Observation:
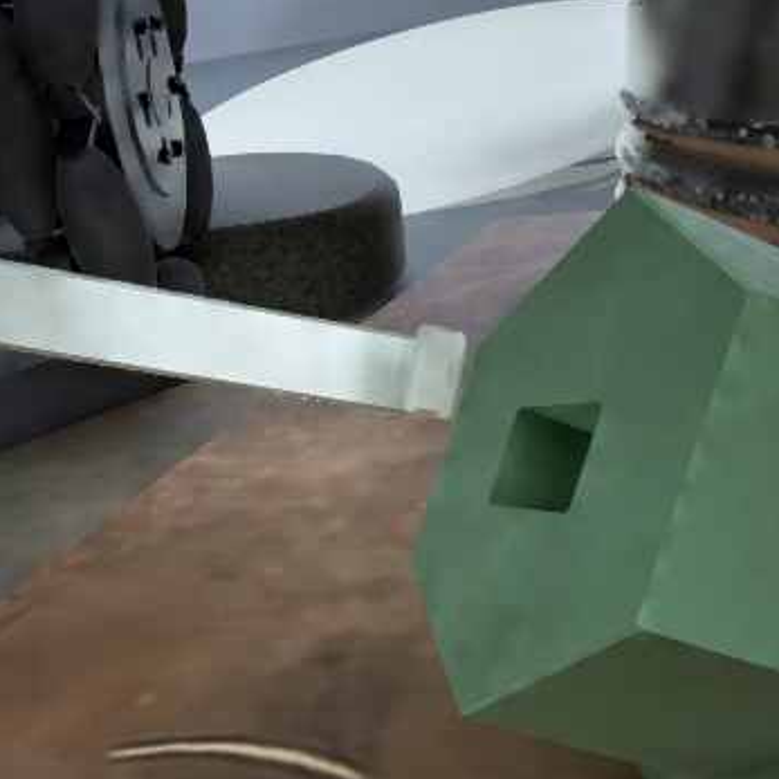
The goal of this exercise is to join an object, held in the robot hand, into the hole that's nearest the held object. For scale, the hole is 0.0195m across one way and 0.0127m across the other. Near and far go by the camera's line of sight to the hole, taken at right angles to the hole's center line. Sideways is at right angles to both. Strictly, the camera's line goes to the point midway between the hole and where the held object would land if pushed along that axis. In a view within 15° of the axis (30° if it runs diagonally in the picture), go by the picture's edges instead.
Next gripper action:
Tilt the object's rear end 9 degrees toward the top of the picture, pivoting on its leading end. Roll it 3 degrees counterclockwise, as seen from its rear end. Shift the object 5 mm toward the bottom of the picture and 8 mm to the far side. Then push it straight in.

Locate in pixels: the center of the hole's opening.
[541, 457]

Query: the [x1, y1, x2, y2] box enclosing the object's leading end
[418, 335, 480, 421]

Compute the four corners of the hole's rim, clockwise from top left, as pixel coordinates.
[518, 407], [604, 401], [567, 513], [487, 504]

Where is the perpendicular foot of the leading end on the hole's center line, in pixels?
[406, 410]

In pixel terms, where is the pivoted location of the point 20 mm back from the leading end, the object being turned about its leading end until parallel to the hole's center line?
[272, 315]

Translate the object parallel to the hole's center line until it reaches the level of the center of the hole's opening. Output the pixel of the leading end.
[591, 430]
